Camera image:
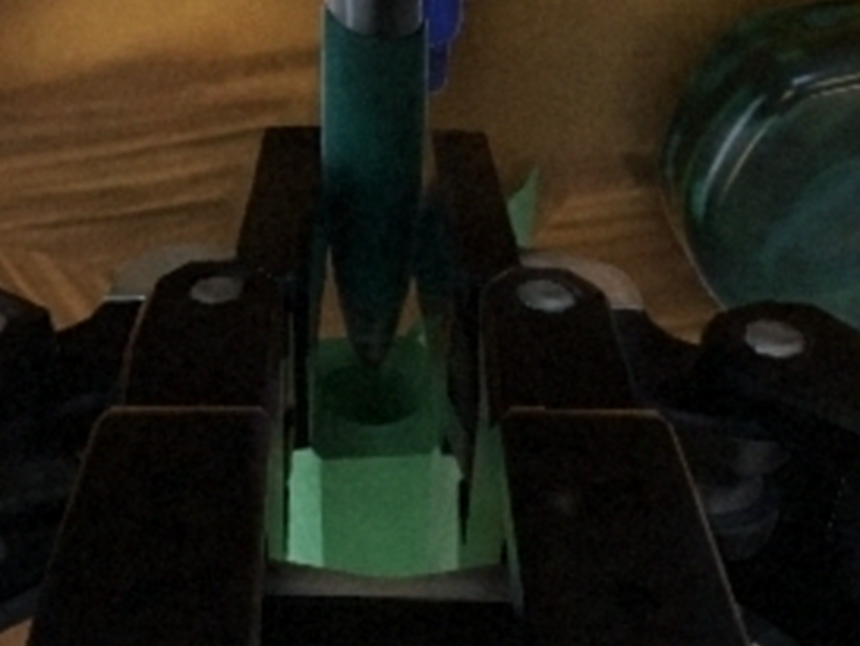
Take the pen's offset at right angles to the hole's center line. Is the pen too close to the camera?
No.
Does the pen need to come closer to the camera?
Yes.
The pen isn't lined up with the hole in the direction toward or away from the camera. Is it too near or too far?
Too far
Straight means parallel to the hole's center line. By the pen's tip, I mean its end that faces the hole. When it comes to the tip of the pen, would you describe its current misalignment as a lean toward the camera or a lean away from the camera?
Away
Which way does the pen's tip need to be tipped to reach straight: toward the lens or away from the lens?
Toward the lens, by 7.0°.
